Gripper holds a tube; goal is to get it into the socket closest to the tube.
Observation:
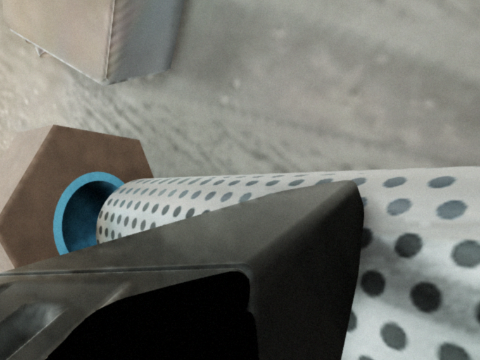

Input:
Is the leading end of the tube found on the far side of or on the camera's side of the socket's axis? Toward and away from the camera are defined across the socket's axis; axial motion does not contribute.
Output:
camera's side
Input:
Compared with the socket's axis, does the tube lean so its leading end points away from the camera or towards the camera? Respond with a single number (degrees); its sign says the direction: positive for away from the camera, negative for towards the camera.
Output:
+20
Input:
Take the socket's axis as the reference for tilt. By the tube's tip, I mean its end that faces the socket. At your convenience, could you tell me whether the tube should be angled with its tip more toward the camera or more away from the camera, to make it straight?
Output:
Toward
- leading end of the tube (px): (146, 230)
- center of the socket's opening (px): (100, 224)
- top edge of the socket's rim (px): (103, 180)
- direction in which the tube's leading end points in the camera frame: [-0.49, -0.02, 0.87]
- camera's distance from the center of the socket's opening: 16.0 cm
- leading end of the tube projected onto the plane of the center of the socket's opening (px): (82, 226)
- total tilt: 20°
